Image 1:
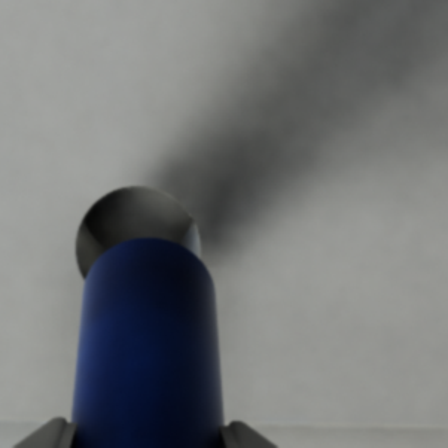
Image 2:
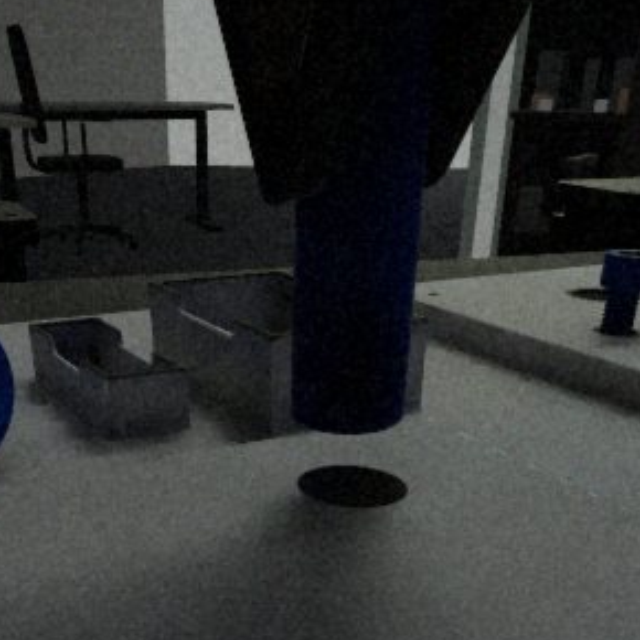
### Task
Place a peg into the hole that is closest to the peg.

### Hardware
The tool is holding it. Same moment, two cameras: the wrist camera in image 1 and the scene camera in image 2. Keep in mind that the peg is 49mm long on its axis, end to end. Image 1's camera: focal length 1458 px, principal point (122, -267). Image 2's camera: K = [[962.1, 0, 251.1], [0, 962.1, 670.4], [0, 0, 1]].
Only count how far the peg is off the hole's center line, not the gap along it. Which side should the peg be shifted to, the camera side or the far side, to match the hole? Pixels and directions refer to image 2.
The far side, 0.8 mm.

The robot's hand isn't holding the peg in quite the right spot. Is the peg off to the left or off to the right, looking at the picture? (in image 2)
It's off to the left.

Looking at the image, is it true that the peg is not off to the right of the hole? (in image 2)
Yes
